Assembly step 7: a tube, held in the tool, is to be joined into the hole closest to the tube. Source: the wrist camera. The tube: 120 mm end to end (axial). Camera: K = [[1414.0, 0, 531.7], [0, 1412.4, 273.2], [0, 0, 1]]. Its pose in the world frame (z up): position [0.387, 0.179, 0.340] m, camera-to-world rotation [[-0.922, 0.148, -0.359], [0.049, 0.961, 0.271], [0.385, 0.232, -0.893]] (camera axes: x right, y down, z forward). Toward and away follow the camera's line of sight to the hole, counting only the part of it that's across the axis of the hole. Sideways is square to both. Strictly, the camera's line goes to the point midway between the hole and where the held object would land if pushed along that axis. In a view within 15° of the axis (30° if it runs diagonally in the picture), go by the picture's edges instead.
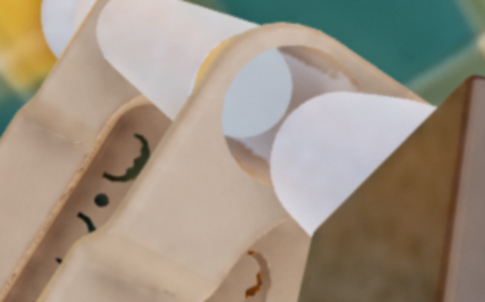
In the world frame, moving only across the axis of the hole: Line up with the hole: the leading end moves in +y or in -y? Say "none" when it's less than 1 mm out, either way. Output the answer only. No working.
-y
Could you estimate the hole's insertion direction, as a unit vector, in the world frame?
[0.00, 0.00, -1.00]
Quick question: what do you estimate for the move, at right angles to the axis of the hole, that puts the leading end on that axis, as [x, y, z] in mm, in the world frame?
[1.6, -3.3, 0.0]
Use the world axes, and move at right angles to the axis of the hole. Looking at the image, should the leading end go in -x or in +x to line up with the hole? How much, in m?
+x, 0.002 m
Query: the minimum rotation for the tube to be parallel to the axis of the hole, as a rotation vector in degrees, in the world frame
[-2, 0, 0]
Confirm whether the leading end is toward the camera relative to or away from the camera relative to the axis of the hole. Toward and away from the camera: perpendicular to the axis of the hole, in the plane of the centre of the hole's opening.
Away
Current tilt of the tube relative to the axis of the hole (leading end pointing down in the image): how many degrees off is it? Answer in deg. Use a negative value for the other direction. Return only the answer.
2
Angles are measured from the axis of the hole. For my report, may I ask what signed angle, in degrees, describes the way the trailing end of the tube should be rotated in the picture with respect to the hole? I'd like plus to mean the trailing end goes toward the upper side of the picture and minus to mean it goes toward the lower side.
-2°
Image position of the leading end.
(340, 163)
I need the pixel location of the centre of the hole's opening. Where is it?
(295, 118)
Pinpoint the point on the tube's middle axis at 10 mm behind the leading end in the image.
(367, 176)
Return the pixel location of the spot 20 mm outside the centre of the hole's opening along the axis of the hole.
(342, 145)
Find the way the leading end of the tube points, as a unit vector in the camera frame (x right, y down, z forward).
[-0.39, -0.20, 0.90]
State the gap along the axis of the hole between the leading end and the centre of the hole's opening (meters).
0.012 m
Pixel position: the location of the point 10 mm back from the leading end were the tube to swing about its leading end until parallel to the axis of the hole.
(367, 179)
